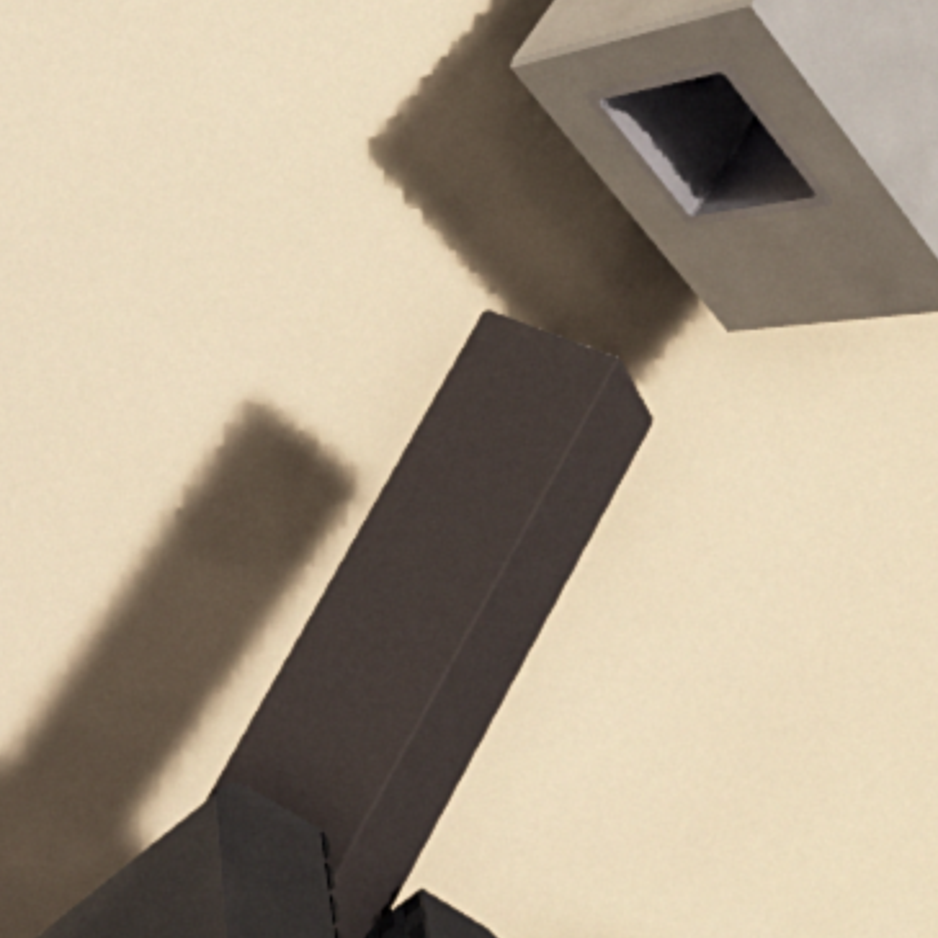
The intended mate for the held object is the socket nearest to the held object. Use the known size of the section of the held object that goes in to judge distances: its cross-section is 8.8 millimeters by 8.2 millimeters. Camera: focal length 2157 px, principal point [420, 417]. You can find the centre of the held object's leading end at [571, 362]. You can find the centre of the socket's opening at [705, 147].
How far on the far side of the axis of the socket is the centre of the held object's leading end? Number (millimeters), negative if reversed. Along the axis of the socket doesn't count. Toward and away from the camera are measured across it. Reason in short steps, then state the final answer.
Leading end at [571, 362], socket at [705, 147]
Gap along the axis ≈ 16.8 mm
Pushed straight in, it lands at [710, 147]
Its miss has a component of 2.2 px nearer to the camera
Scale that way ≈ 9.97 px/mm
Offset = 2.2 / 9.97 = 0.2 mm
So: -0.2

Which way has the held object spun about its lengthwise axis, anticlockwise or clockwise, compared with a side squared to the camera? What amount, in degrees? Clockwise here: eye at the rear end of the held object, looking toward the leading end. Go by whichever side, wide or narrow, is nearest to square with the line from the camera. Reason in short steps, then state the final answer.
Across its leading end, its midline runs from [505, 337] to [640, 388]
Square to the camera, that would run from [501, 323] to [641, 401]
So it's rolled about 28° anticlockwise
So: anticlockwise, 28°

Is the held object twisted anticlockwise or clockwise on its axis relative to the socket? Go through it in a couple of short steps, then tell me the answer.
Across its leading end, its midline runs from [505, 337] to [640, 388]
Matched to the socket, that would run from [525, 358] to [620, 366]
So it's rolled about 29° clockwise
So: clockwise

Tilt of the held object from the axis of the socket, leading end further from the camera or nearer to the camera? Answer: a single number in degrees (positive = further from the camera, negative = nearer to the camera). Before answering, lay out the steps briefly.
If it were straight, the held object would be seen about 62° from end-on
It's seen about 73° from end-on
Its rear end leans 73 - 62 = 11° further from the camera, so its leading end points nearer to the camera
So: -11
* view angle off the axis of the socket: 55°
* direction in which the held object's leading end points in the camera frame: [0.49, -0.84, 0.24]
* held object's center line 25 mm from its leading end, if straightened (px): [332, 733]
